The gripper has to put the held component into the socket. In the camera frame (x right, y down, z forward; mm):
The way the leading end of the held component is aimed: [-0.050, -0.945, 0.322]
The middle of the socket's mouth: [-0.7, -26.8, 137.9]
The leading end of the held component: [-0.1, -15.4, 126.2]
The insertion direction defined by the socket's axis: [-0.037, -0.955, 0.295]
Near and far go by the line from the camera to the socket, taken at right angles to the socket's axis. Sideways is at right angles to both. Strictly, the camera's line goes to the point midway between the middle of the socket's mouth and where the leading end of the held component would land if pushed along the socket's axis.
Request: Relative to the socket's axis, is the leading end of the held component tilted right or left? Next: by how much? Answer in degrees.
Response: left, 0.8°
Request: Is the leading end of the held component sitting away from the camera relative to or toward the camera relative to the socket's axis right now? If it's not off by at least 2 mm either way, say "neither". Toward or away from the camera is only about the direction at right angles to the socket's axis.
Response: toward
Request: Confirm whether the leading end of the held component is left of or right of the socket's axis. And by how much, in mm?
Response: 0 mm
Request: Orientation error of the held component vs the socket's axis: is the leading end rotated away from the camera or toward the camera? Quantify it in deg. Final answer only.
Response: away, 1.6°
